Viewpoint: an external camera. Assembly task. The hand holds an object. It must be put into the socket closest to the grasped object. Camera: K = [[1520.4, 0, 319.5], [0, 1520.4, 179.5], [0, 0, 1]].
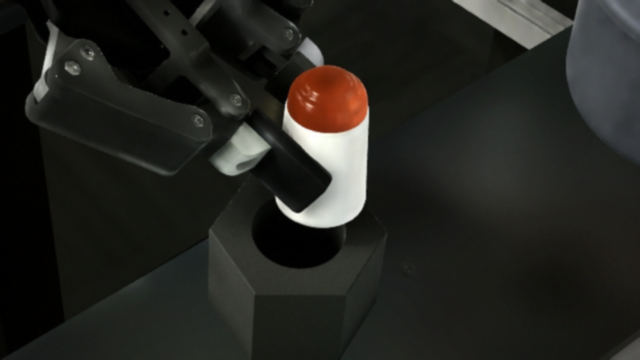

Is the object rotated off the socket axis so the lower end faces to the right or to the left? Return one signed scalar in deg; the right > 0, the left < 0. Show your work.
Lower end at (319, 199)
50 mm back along its center line: (327, 98)
If it were straight, that would be at (328, 113)
The difference has a component of 1.7 px to the left
At about 2.81 px/mm, that's 1.7 / 2.81 = 0.6 mm
Its top leans asin(0.6 / 50) = 1° that way, so its lower end points to the right
=> 1
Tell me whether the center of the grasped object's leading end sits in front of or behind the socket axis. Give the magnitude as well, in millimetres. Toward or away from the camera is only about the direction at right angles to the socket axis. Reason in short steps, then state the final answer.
Lower end at (319, 199), socket at (298, 229)
Gap along the axis ≈ 10.7 mm
Pushed straight in, it lands at (317, 217)
Its miss has a component of 14.6 px away from the viewer
Scale that way ≈ 2.07 px/mm
Offset = 14.6 / 2.07 = 7.1 mm
=> behind, 7.1 mm
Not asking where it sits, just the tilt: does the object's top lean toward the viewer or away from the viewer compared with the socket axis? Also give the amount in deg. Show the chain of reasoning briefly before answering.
If it were straight, the object would be seen about 38° from end-on
It's seen about 47° from end-on
Its top leans 47 - 38 = 9° away from the viewer, so its lower end points toward the viewer
=> away, 9 degrees
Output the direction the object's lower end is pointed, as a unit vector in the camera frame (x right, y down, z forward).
[-0.06, 0.73, 0.68]
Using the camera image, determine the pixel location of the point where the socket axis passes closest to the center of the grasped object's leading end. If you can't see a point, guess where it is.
(300, 212)
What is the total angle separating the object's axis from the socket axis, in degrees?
8 degrees
